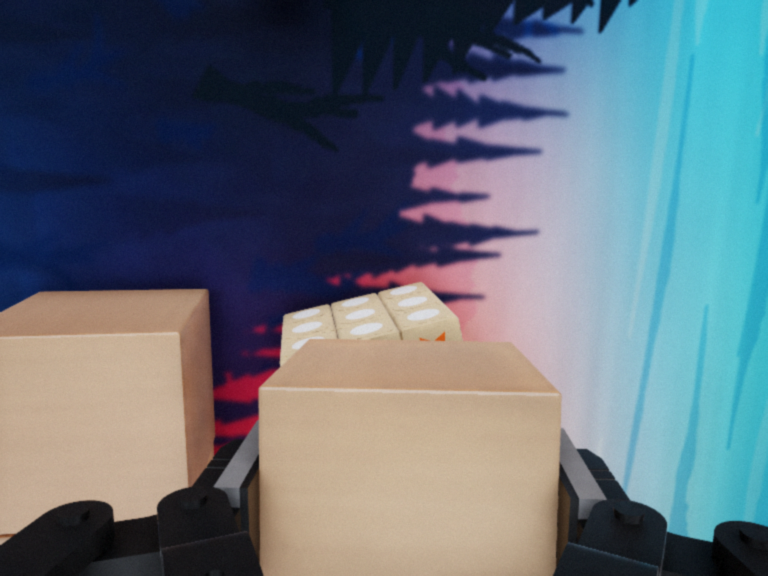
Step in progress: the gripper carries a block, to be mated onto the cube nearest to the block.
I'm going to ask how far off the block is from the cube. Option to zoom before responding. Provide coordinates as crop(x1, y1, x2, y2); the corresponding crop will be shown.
crop(190, 136, 630, 576)
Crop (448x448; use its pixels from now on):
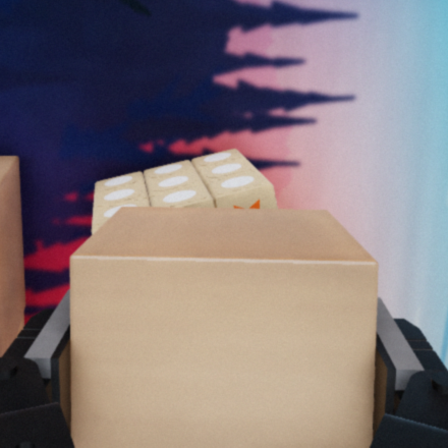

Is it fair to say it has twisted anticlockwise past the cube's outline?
No

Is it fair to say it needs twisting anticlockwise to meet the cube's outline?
Yes

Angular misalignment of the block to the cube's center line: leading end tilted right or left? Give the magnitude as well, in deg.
right, 7°

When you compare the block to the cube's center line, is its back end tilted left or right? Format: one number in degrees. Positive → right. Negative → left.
-7

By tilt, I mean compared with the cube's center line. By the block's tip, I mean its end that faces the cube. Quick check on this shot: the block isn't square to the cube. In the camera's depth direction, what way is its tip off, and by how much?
Away from the camera, 11°

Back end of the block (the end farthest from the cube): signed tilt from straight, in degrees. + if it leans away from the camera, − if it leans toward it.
-11°

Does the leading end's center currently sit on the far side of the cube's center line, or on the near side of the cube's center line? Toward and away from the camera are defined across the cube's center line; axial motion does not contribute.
far side

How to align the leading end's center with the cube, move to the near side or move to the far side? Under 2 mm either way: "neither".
near side

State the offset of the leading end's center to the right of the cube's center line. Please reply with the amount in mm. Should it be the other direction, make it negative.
3.6

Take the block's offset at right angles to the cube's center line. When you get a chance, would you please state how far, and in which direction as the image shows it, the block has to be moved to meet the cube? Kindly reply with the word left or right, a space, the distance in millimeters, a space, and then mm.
left 3.6 mm

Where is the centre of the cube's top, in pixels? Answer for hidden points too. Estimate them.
(202, 291)

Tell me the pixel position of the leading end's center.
(222, 309)

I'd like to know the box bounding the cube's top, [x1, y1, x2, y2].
[89, 183, 306, 395]

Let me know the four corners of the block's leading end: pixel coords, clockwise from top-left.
(120, 205), (328, 209), (323, 412), (120, 405)

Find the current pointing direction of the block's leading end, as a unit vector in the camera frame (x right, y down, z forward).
[0.05, -0.08, 1.00]

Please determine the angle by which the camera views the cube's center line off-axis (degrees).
25°

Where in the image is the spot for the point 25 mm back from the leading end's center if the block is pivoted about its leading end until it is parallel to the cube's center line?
(240, 353)

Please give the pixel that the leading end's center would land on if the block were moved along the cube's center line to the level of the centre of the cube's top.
(216, 293)
